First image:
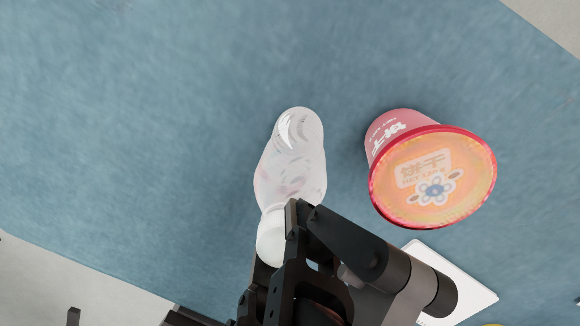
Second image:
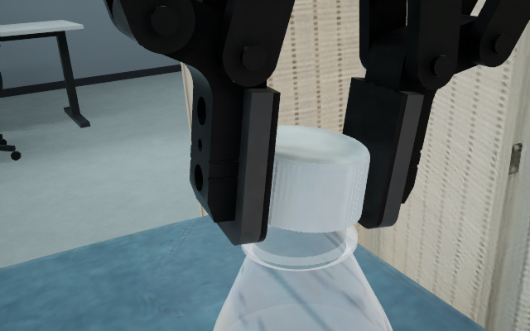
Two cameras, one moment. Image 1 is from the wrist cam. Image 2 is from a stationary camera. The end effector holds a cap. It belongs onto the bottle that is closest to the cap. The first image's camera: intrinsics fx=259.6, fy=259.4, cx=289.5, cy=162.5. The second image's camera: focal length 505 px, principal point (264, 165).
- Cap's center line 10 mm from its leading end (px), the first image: (282, 240)
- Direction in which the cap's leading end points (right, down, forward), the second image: [-0.10, 0.94, 0.34]
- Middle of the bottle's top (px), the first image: (283, 222)
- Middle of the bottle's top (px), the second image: (298, 232)

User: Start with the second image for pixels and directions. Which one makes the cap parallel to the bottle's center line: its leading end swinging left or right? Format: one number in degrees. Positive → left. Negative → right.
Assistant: -8

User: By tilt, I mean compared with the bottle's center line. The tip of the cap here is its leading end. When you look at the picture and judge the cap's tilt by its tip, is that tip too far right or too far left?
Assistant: The tip is too far left.
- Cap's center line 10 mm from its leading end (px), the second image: (304, 170)
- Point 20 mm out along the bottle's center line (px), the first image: (279, 243)
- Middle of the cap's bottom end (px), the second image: (299, 204)

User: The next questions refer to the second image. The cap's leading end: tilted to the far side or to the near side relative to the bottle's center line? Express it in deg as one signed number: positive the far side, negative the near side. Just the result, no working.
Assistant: -1
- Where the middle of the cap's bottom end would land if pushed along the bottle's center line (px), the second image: (300, 232)
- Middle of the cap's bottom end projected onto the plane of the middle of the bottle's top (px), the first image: (283, 222)
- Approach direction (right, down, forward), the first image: [0.09, -0.46, 0.89]
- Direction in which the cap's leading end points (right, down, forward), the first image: [-0.03, -0.37, 0.93]
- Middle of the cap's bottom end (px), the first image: (282, 230)
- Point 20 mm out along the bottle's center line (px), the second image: (296, 164)
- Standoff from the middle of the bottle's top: 8.3 mm

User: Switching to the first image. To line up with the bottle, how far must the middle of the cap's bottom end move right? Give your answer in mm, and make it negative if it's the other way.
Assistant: -0.3

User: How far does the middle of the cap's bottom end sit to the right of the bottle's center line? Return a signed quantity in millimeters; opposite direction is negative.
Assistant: 0.3

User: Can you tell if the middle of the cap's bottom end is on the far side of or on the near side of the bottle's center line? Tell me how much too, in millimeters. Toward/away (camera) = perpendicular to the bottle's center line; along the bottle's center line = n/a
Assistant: 0.5 mm to the near side

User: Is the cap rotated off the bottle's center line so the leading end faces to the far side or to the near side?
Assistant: Far side

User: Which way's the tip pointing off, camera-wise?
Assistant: Away from the camera.
